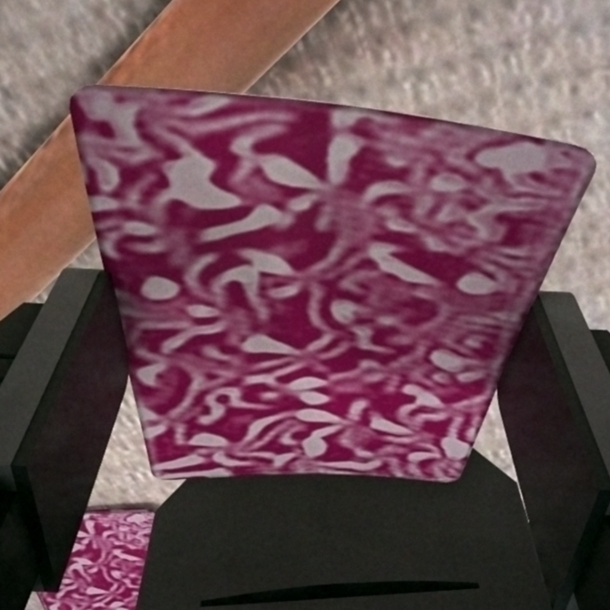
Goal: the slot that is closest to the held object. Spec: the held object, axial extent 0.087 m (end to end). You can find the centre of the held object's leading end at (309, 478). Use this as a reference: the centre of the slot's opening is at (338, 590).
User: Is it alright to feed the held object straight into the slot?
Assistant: Not yet. Tilt the held object's rear end 5° to the left and 15° away from the viewer, pivoting on its leading end. Move the held object 2.8 mm to the right and 3.5 mm toward the viewer. Then slide it straight in.
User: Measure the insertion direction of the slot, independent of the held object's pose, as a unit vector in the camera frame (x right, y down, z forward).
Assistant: [0.08, 0.84, 0.54]
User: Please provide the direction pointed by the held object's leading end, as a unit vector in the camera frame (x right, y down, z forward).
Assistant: [-0.05, 0.68, 0.73]
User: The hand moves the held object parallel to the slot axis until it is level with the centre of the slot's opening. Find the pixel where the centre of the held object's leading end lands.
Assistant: (323, 578)
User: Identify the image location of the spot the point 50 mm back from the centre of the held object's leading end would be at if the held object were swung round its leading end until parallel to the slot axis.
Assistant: (277, 261)
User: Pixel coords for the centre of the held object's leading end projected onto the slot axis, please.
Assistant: (325, 490)
